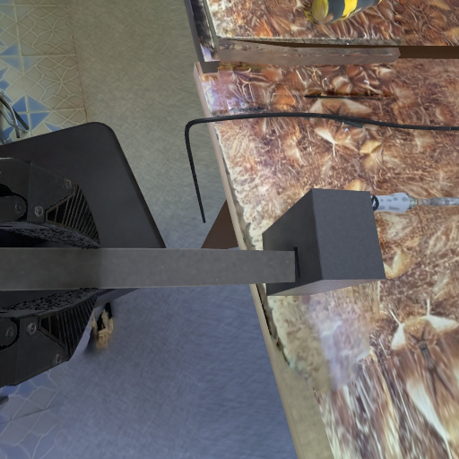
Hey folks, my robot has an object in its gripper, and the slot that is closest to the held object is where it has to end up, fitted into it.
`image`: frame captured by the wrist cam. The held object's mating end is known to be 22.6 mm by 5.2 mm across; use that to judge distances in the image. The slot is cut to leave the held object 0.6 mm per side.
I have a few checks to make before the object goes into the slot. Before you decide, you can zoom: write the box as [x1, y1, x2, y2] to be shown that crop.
[150, 170, 320, 340]
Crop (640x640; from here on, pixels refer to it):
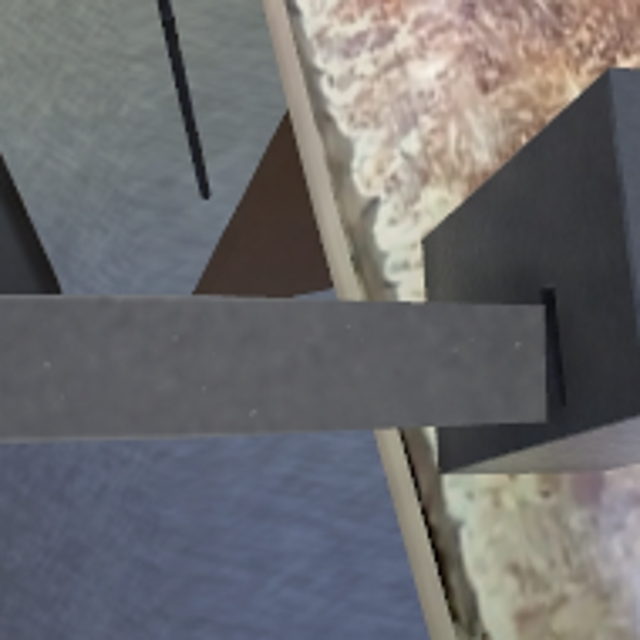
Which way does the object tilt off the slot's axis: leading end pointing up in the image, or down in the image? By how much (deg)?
up, 0.5 degrees
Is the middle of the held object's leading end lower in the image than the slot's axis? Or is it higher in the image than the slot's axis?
lower
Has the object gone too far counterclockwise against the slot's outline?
No
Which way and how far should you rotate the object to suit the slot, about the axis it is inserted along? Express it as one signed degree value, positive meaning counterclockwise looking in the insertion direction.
+11.6°
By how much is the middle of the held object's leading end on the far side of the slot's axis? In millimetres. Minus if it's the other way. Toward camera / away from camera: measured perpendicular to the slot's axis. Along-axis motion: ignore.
-0.6
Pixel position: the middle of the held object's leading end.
(539, 362)
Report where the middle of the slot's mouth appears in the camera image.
(552, 345)
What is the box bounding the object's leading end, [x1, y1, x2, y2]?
[532, 305, 547, 421]
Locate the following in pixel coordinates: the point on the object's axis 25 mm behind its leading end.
(413, 364)
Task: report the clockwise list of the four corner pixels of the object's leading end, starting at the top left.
(532, 306), (544, 305), (547, 421), (535, 419)
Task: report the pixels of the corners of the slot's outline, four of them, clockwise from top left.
(539, 288), (553, 280), (566, 405), (552, 410)
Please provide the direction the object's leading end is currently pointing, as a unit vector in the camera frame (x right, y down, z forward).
[0.98, 0.01, 0.21]
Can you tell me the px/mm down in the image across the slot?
5.3
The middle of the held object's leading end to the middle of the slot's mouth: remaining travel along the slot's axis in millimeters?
3.1 mm
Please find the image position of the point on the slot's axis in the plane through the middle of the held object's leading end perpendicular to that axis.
(538, 345)
